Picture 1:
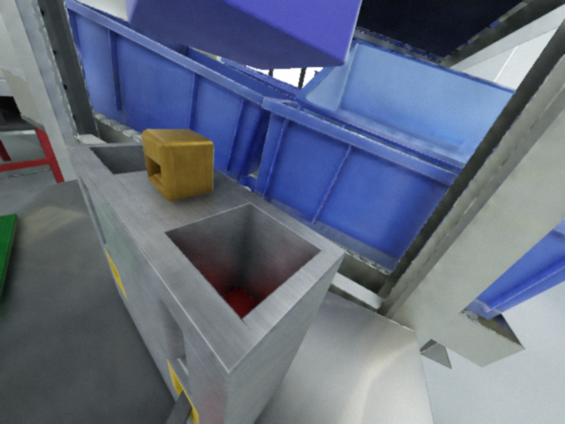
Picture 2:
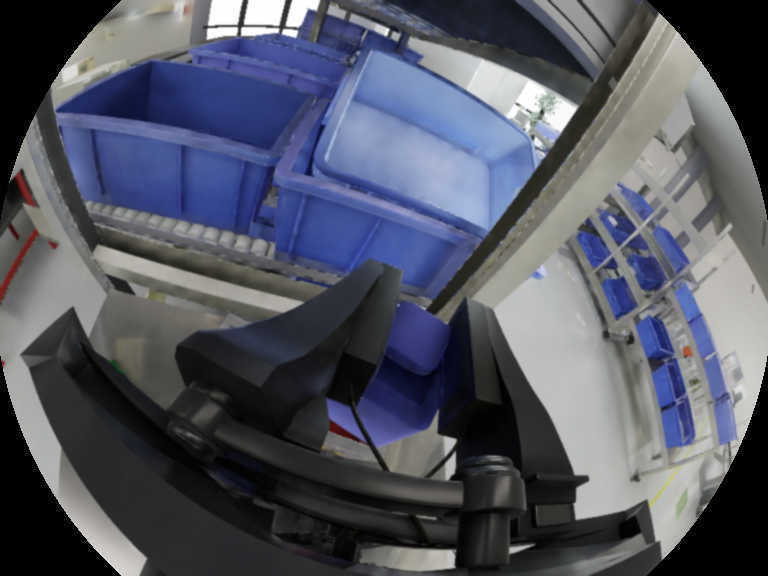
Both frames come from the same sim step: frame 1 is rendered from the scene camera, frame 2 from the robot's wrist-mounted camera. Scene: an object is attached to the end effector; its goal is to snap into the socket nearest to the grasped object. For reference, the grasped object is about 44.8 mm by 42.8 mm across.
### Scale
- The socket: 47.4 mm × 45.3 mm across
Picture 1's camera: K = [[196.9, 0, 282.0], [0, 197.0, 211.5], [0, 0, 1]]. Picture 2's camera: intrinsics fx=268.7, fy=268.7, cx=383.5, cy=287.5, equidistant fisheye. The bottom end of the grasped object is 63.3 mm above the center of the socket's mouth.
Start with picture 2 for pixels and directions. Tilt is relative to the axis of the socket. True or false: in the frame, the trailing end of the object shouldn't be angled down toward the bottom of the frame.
False

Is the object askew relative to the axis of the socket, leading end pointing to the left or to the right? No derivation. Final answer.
right

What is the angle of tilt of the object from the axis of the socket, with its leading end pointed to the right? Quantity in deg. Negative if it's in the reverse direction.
3

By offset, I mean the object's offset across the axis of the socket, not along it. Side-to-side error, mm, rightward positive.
-11 mm

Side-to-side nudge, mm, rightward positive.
11 mm

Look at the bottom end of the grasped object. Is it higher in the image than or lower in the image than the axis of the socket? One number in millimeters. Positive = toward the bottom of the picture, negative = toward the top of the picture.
1

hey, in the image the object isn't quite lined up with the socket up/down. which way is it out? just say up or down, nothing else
down

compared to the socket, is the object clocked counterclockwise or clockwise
clockwise

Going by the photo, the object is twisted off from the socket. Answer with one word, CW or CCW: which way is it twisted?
CW
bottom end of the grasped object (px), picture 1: (234, 45)
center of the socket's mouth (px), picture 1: (247, 241)
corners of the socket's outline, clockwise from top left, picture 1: (164, 231), (250, 202), (321, 250), (241, 318)
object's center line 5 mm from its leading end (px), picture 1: (235, 20)
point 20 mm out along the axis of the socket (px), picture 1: (253, 200)
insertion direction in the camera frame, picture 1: [-0.20, 0.84, 0.51]
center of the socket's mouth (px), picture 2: (358, 414)
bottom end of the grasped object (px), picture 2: (364, 401)
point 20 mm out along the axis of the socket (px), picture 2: (364, 410)
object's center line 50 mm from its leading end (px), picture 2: (387, 372)
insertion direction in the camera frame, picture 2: [-0.31, 0.55, 0.77]
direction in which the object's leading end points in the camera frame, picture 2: [-0.26, 0.61, 0.75]
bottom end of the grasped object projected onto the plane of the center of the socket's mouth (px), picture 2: (345, 414)
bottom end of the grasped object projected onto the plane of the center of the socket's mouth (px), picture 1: (224, 233)

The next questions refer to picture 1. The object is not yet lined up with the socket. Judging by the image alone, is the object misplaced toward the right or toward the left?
Toward the left

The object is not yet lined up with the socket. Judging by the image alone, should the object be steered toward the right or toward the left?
Toward the right
